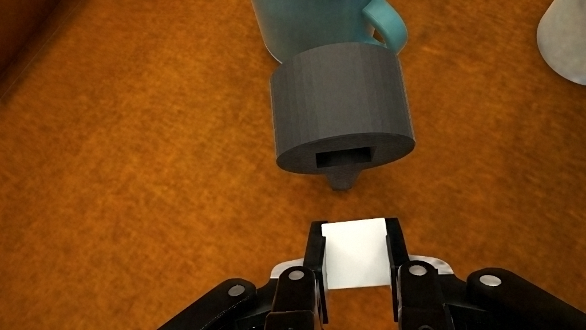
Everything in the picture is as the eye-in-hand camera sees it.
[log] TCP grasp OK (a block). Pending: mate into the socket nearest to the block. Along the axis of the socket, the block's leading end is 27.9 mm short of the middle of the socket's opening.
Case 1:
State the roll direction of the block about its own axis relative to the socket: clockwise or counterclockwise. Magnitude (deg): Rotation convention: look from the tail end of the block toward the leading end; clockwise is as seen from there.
counterclockwise, 5°

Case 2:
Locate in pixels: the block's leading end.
[353, 223]

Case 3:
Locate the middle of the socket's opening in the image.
[344, 157]

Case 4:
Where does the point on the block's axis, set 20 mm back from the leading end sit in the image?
[360, 273]

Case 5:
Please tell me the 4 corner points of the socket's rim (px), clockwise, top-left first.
[314, 153], [377, 145], [371, 161], [317, 168]

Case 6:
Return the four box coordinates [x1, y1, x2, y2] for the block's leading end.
[321, 217, 384, 229]

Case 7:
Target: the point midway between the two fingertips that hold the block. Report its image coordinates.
[357, 239]

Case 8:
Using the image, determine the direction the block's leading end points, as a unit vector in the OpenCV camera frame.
[-0.08, -0.96, 0.26]

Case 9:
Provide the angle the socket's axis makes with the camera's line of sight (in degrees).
75°

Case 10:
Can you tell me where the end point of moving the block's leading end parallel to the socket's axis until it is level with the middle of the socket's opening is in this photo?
[345, 158]

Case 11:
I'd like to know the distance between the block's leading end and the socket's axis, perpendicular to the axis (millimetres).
2.0 mm
